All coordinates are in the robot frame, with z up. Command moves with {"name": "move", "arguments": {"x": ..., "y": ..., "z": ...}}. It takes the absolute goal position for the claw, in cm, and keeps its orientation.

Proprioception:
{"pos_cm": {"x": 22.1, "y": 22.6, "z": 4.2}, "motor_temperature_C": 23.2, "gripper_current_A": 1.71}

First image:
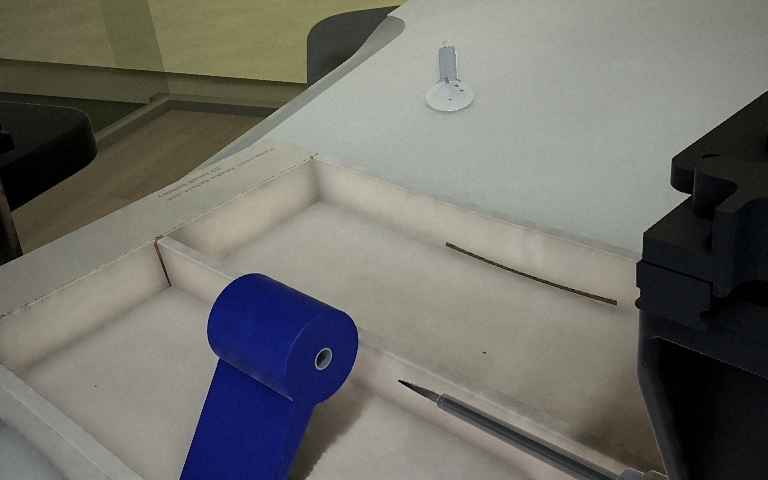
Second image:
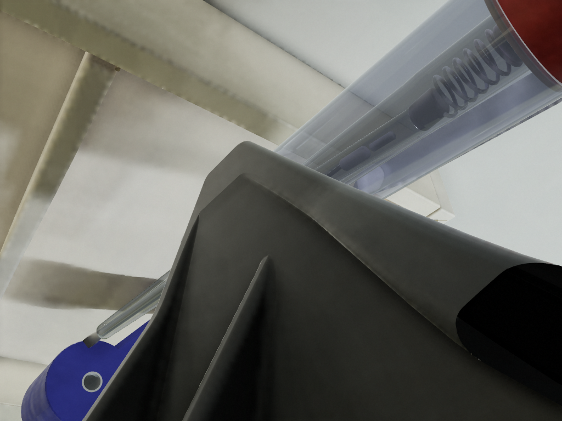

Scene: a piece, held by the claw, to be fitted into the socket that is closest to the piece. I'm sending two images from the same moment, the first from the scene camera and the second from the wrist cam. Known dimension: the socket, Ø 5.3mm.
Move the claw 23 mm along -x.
{"name": "move", "arguments": {"x": 19.8, "y": 22.6, "z": 4.2}}
